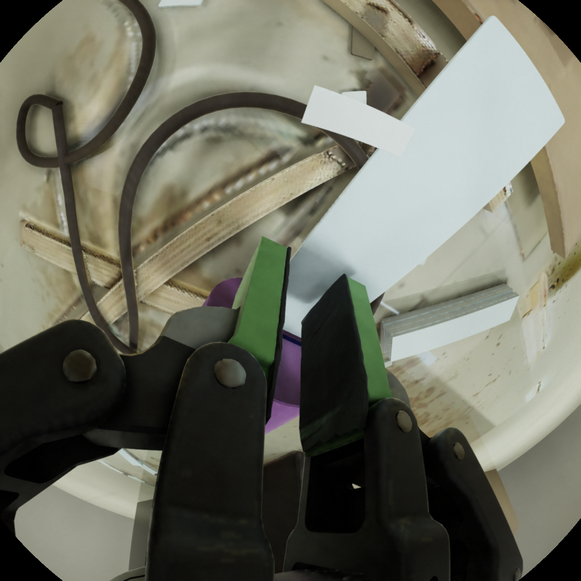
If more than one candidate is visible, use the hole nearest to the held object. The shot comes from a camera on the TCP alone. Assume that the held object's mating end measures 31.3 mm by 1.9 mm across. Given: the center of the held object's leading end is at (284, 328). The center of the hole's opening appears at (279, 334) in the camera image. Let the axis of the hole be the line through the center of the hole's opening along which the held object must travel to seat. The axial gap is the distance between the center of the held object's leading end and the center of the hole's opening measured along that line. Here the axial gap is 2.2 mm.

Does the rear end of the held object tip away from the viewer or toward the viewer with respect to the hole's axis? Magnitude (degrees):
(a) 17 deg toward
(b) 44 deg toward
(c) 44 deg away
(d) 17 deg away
a

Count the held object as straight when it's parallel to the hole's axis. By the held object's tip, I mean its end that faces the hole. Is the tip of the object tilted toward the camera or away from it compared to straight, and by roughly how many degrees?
Away from the camera, 17°

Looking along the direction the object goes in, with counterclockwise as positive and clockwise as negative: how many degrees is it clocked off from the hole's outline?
-7°

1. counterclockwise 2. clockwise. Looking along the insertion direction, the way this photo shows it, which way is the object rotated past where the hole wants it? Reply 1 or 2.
2

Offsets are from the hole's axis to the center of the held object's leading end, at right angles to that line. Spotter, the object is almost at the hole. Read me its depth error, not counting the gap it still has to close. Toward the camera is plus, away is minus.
-2 mm

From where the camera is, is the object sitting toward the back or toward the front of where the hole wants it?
back

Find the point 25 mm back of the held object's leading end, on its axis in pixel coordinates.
(317, 295)

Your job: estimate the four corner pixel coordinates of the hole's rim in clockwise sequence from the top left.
(246, 316), (307, 345), (308, 349), (246, 320)

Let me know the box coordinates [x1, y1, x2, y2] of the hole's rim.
[246, 316, 308, 349]

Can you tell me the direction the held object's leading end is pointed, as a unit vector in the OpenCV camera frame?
[-0.48, 0.56, 0.67]

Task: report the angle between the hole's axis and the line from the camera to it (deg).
56

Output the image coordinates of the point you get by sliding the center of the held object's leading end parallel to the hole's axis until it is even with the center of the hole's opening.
(280, 331)

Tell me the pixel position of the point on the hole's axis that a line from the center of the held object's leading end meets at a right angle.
(282, 331)

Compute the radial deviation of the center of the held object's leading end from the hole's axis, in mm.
2
